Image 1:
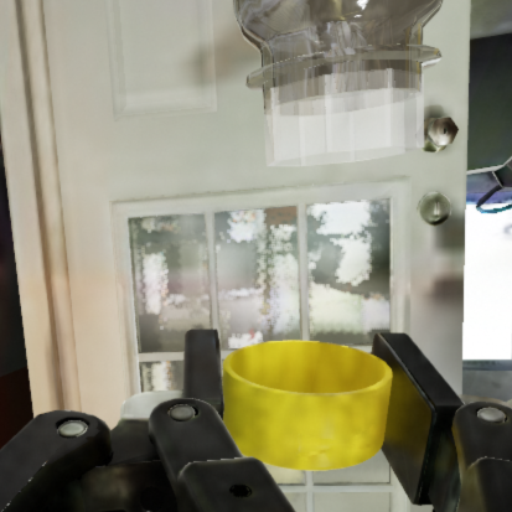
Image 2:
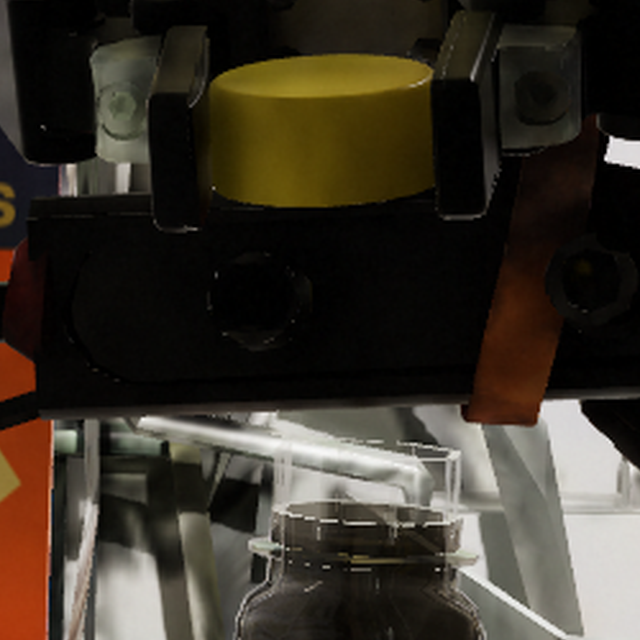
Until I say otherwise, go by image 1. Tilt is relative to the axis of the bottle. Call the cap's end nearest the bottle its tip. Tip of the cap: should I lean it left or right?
Left.

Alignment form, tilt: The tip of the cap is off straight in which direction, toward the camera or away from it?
The tip is off straight by 8.7° toward the camera.

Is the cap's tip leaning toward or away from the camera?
It's leaning toward the camera.

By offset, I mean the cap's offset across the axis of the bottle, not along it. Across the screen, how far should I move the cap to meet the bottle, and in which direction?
8 mm to the right
